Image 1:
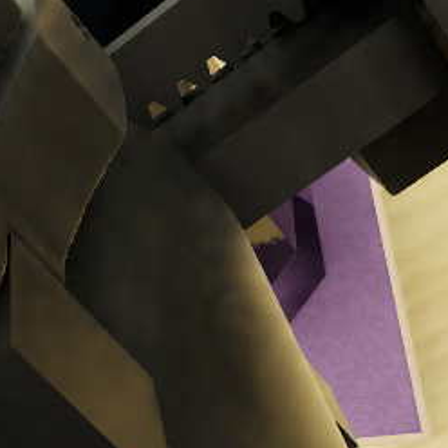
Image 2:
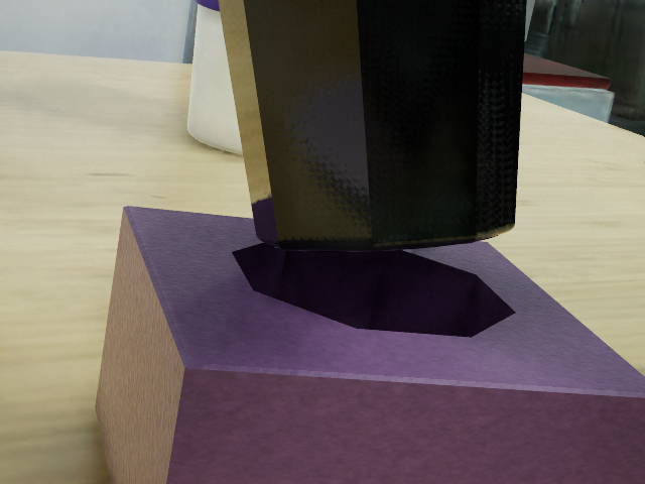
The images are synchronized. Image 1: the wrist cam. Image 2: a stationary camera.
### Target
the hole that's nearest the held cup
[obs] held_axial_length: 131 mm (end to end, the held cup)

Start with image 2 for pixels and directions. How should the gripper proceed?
Tilt the held cup's tail end 14.1° right and 9.1° towards the camera, pivoting on its leading end. Then slide it straight in.
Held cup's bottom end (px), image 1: (202, 240)
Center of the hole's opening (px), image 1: (210, 248)
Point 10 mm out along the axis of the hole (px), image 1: (200, 240)
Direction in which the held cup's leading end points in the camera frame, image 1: [0.57, 0.48, 0.67]
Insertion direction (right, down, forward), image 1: [0.41, 0.32, 0.85]
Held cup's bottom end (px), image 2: (384, 237)
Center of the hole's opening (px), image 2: (372, 282)
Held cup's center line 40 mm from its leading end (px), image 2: (374, 43)
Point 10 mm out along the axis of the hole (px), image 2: (381, 237)
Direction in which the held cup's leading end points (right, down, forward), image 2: [0.05, 0.99, 0.11]
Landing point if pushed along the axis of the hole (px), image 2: (375, 282)
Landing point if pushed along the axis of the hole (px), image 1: (213, 248)
